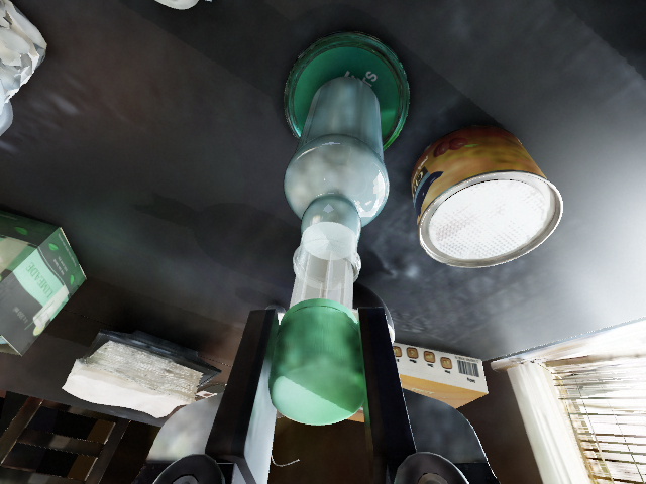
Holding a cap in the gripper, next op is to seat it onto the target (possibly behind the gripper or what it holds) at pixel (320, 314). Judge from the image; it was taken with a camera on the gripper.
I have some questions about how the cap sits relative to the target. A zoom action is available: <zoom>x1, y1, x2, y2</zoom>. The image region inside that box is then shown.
<zoom>240, 280, 410, 450</zoom>
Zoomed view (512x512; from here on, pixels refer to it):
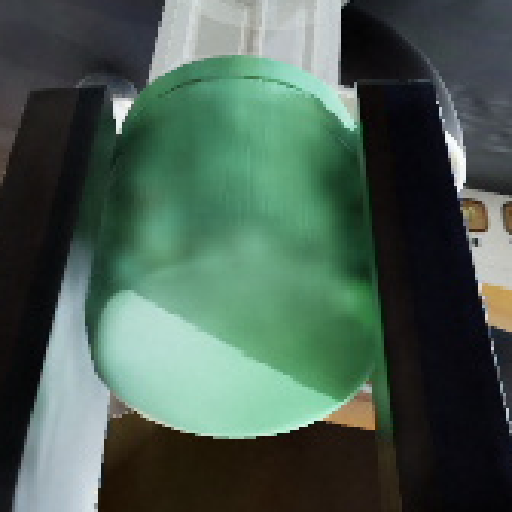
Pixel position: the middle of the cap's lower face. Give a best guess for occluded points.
(238, 150)
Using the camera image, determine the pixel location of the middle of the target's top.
(242, 103)
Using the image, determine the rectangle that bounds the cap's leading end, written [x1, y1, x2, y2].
[118, 53, 357, 236]
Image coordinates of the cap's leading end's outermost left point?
(118, 140)
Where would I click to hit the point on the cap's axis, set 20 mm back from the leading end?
(232, 321)
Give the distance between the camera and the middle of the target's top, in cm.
9.8 cm
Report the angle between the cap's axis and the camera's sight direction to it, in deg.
43°
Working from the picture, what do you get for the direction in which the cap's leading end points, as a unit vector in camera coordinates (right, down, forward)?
[0.01, -0.44, 0.90]
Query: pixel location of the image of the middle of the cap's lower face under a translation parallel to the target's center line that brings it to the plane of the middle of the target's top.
(243, 106)
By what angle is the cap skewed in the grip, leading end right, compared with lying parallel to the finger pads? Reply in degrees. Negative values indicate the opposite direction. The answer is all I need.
0
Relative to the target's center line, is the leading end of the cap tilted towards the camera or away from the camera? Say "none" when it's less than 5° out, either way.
away
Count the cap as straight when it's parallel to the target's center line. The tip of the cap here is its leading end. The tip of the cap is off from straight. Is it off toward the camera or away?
away
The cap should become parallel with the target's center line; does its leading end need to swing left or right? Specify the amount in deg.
right, 4°
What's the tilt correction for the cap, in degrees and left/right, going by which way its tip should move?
4° right
